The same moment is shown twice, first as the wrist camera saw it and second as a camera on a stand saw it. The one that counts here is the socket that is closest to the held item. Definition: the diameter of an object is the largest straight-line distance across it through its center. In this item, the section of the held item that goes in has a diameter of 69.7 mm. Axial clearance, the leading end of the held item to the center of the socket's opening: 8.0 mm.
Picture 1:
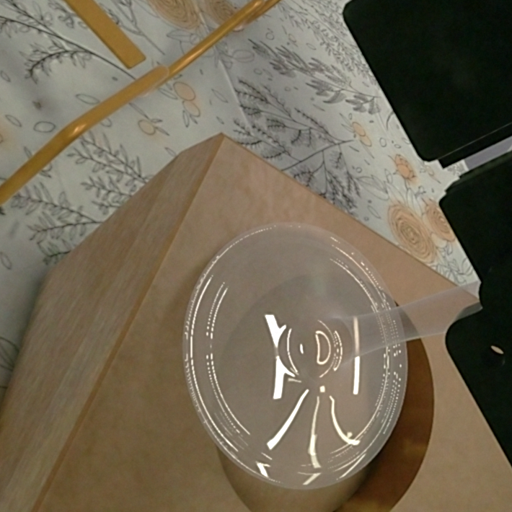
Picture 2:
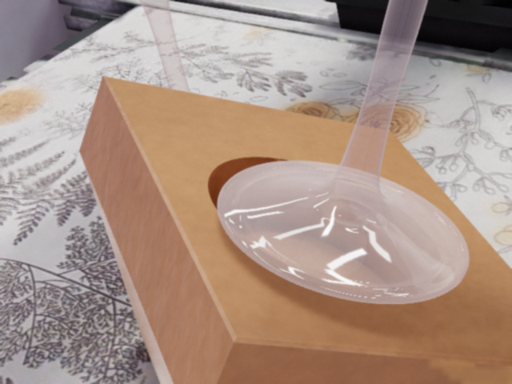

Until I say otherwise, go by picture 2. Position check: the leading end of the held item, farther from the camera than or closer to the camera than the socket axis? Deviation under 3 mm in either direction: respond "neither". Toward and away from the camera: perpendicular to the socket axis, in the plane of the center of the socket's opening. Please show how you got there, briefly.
Picture 2: leading end at [342, 230], socket at [326, 220]
Picture 1: leading end at [301, 350], socket at [331, 402]
Let g be the gap along the axis, d the offset away from picture 2's camera, and s the offset to the right in picture 2
s ≈ 5.2 mm
In picture 2 it looks -0.6 mm out along the axis: 0.91 g + 0.41 d = -0.6
In picture 1 it looks -12.8 mm across the axis (down is positive): 0.81 d + 0.58 s = -12.8
Solving: g = 8.1 mm, d = -19.5 mm
So: Closer
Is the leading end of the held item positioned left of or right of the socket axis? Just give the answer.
Right
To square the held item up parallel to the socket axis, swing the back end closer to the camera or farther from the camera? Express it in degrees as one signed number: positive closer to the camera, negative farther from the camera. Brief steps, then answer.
Leading end at [342, 230]
50 mm back along its center line: [391, 62]
If it were straight, that would be at [414, 65]
The difference has a component of 4.3 px closer to the camera
At about 1.08 px/mm, that's 4.3 / 1.08 = 4.0 mm
Its back end leans asin(4.0 / 50) = 5° that way, so its leading end points farther from the camera
So: -5
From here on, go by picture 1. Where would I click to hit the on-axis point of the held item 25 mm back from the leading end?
[356, 335]
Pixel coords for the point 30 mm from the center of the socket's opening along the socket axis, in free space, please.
[393, 405]
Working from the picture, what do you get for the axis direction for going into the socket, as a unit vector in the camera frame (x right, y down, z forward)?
[-0.56, 0.18, 0.81]
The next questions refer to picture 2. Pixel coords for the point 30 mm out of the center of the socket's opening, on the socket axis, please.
[365, 130]
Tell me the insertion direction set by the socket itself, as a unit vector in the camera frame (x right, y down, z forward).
[-0.33, 0.85, 0.41]
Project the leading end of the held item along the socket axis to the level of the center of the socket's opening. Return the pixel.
[331, 254]
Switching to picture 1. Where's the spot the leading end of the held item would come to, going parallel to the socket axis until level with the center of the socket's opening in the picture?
[286, 351]
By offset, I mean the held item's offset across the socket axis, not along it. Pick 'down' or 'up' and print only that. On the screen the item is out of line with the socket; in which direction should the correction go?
down
